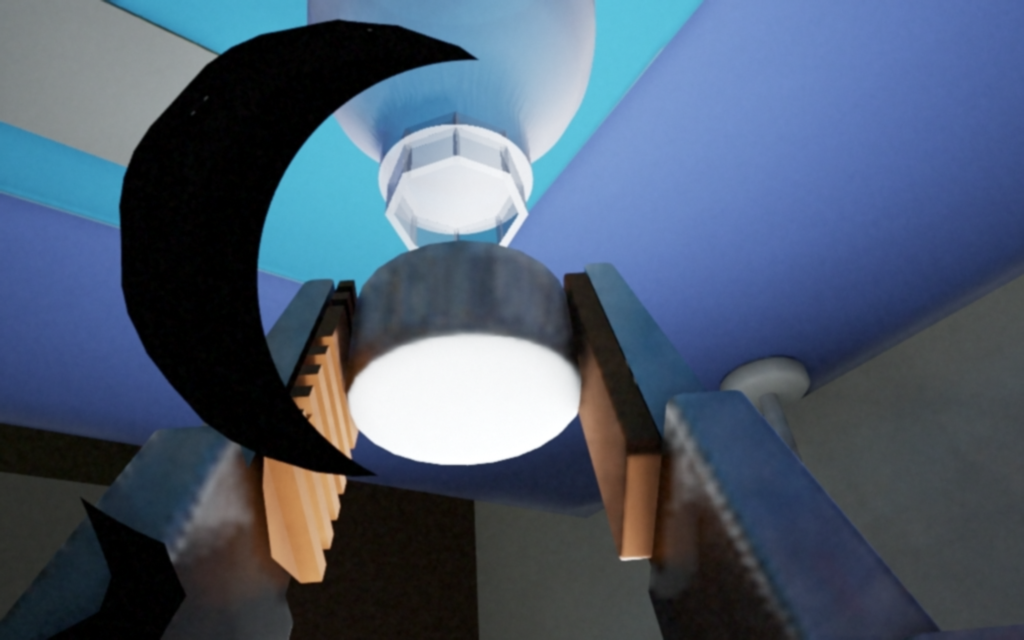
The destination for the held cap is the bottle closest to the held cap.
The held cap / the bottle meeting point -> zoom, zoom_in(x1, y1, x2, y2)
zoom_in(210, 90, 690, 570)
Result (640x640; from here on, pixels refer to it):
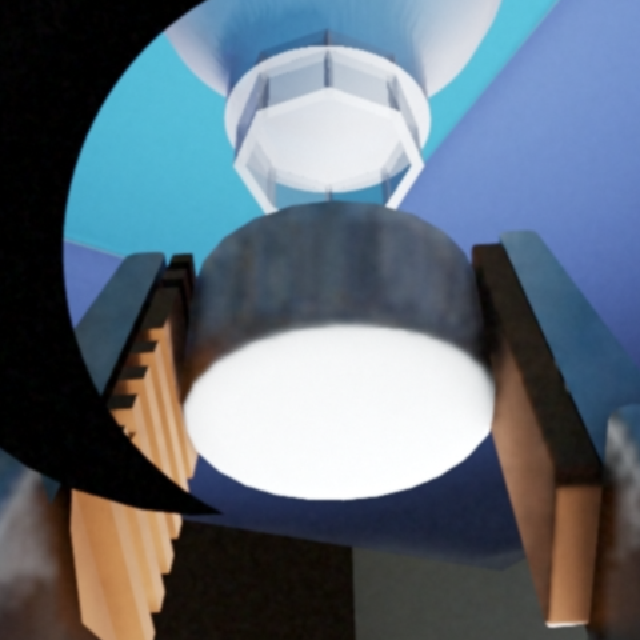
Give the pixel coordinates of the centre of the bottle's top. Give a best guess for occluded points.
[330, 166]
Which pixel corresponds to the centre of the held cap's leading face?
[337, 299]
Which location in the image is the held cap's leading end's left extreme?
[194, 303]
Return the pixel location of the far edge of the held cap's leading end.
[339, 382]
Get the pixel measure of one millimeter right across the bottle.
7.7
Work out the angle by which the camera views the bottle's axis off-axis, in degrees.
43°
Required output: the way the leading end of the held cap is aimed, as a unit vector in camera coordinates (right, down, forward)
[-0.08, -0.75, 0.65]
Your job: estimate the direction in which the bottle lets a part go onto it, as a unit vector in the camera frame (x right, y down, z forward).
[-0.07, -0.79, 0.61]
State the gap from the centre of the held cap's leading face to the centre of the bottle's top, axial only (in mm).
26.3 mm
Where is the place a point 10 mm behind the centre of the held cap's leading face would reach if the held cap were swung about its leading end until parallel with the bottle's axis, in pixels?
[339, 378]
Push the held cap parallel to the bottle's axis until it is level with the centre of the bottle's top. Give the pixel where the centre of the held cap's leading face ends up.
[332, 135]
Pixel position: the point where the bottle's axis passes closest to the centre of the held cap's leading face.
[334, 328]
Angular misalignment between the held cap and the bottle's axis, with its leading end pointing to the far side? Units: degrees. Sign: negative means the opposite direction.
3
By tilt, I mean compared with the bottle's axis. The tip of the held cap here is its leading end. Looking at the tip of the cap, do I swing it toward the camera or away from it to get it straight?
Toward
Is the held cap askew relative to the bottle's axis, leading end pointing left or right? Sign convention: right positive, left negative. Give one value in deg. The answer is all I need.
0
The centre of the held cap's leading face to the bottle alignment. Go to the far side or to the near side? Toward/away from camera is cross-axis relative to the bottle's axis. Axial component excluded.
Far side
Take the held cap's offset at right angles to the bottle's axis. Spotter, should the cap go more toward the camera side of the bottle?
No
